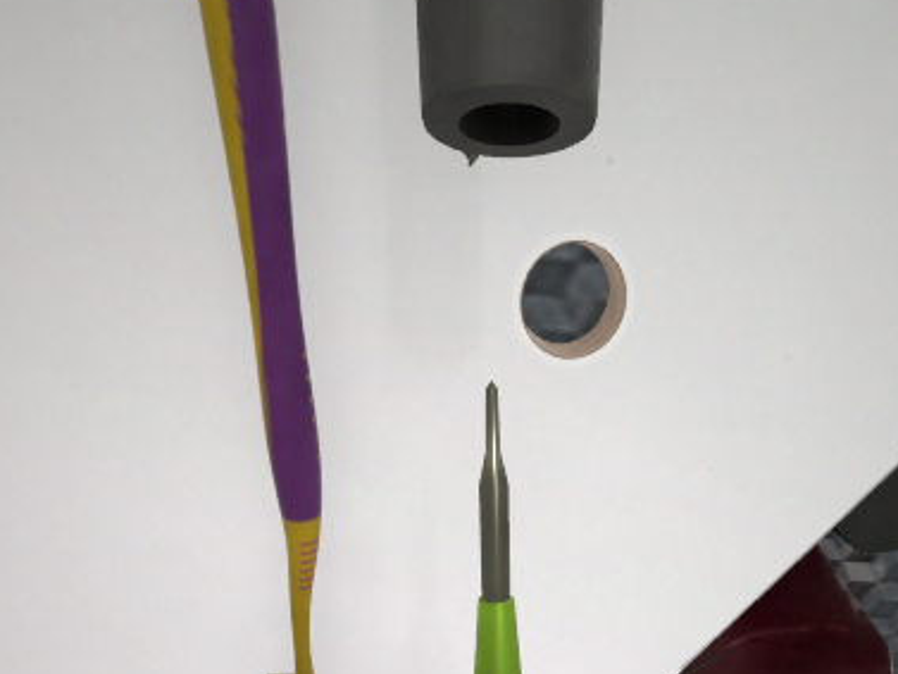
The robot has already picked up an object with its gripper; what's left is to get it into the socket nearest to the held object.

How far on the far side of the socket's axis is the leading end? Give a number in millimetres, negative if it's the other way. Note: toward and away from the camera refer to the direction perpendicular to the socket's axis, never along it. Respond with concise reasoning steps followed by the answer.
Leading end at (491, 379), socket at (509, 126)
Gap along the axis ≈ 25.2 mm
Pushed straight in, it lands at (489, 106)
Its miss has a component of 19.9 px towards the camera
Scale that way ≈ 4.35 px/mm
Offset = 19.9 / 4.35 = 4.6 mm
=> -4.6

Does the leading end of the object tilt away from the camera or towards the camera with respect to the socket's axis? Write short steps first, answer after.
If it were straight, the object would be seen about 92° from end-on
It's seen about 82° from end-on
Its back end leans 92 - 82 = 10° towards the camera, so its leading end points away from the camera
=> Away
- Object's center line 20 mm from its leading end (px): (495, 551)
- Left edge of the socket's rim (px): (457, 126)
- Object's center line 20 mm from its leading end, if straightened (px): (492, 544)
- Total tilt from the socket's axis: 9°
